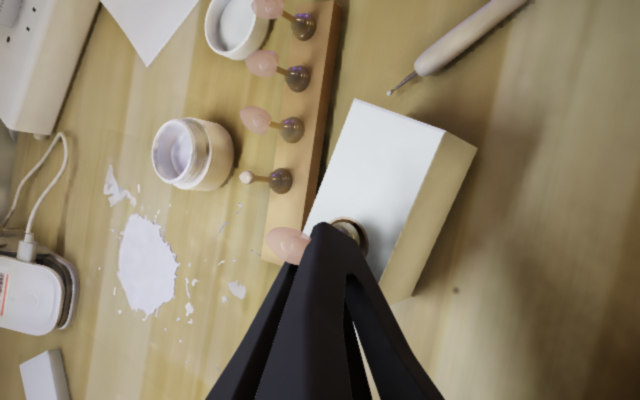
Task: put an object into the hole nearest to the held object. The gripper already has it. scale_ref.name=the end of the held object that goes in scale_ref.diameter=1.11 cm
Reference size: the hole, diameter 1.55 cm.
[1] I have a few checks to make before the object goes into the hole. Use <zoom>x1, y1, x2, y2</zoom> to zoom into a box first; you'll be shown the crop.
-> <zoom>220, 180, 410, 370</zoom>
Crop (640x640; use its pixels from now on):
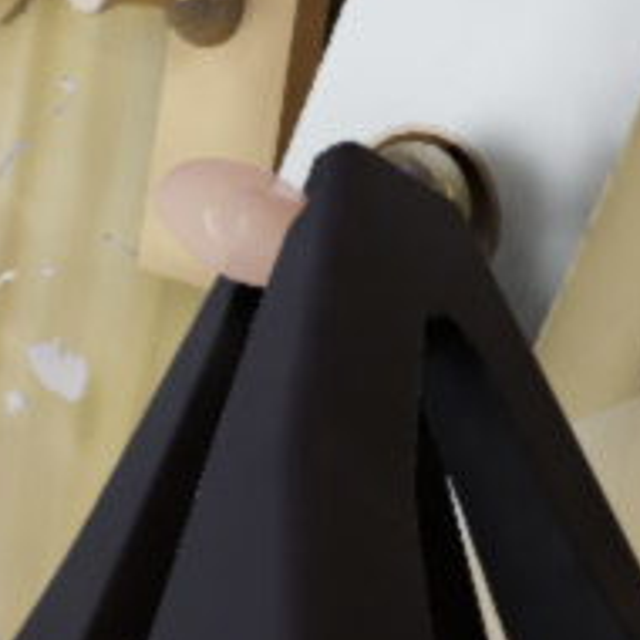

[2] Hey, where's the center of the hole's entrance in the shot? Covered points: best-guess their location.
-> (416, 215)

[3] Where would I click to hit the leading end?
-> (418, 206)

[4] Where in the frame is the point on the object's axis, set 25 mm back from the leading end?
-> (232, 224)

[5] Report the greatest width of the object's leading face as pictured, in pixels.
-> 128 px

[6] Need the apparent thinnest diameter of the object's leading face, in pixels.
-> 106 px

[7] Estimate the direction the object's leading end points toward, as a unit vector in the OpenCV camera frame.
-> [0.60, 0.02, 0.80]

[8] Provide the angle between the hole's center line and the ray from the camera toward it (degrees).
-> 30 degrees

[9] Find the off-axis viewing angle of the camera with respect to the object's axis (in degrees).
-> 34 degrees

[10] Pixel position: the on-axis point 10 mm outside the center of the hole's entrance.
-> (360, 221)

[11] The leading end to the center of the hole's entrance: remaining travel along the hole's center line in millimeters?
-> 6.4 mm

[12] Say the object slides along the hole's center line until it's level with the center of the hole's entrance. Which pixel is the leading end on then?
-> (452, 202)

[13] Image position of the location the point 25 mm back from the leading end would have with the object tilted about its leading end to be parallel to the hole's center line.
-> (250, 224)

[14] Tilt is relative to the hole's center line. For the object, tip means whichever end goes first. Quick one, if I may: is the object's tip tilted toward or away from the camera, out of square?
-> Toward

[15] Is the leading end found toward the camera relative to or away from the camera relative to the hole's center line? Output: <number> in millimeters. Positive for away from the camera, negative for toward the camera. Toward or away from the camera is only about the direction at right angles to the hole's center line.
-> -3.9

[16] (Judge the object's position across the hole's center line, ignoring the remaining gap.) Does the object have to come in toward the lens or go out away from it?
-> out

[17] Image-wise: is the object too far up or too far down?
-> Too far up

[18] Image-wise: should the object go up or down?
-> Down
